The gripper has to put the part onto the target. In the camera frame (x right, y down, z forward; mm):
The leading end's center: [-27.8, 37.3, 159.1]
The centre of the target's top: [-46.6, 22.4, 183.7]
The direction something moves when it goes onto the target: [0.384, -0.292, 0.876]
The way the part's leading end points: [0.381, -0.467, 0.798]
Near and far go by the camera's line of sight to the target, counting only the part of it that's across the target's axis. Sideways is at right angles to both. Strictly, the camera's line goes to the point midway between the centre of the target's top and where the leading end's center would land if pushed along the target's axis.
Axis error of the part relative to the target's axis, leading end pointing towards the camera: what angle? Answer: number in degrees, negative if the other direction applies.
8
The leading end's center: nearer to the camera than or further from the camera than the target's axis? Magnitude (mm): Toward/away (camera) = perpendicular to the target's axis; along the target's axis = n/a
17 mm nearer
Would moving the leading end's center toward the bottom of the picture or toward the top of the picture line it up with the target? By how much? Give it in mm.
23 mm up
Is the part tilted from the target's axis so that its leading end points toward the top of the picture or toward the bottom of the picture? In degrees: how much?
8 degrees up
